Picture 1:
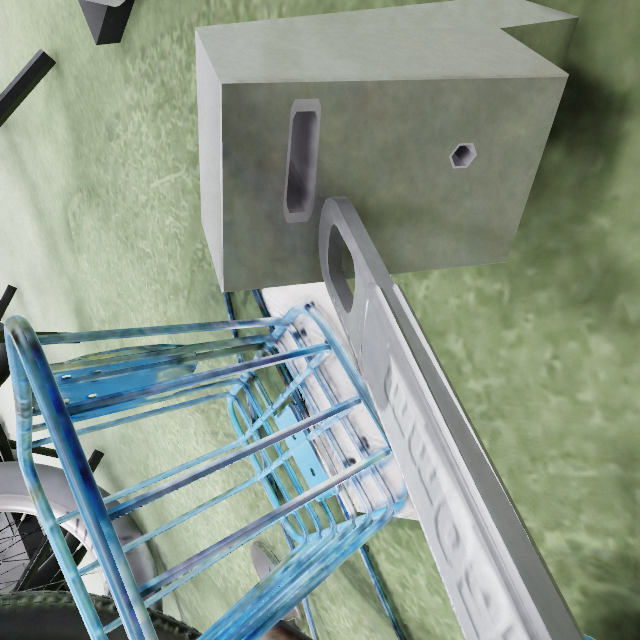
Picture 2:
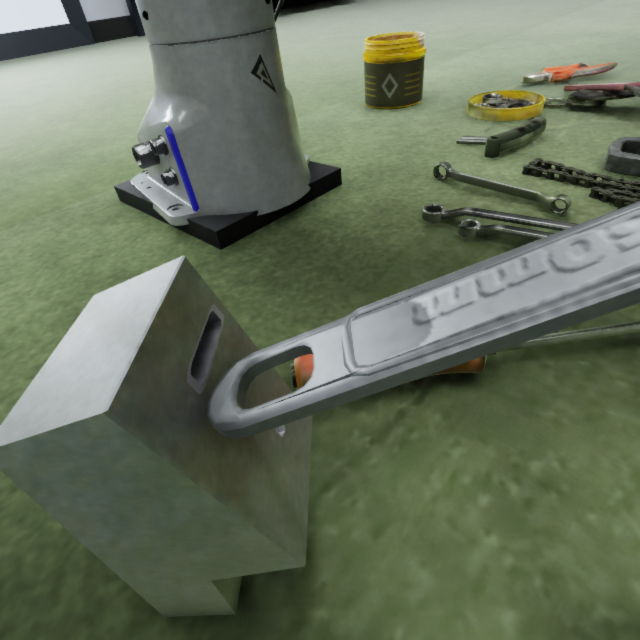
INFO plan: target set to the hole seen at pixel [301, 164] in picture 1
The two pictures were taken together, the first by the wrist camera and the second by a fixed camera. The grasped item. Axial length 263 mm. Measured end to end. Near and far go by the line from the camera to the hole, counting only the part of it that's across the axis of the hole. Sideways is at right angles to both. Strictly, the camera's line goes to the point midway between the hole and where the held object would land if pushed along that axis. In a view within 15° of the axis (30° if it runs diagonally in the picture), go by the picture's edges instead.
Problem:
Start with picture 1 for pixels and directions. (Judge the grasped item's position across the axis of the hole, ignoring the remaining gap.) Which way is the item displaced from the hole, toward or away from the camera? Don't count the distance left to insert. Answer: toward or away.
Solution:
away
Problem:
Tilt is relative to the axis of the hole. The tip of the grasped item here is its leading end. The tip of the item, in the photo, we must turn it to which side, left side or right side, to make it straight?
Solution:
left
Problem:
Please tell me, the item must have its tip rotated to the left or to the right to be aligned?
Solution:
To the left.
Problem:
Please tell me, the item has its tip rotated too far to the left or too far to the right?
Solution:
Too far to the right.
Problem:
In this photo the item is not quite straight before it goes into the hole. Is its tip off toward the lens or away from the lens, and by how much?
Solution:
Away from the lens, 2°
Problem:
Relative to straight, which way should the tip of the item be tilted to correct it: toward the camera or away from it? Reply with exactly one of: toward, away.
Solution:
toward
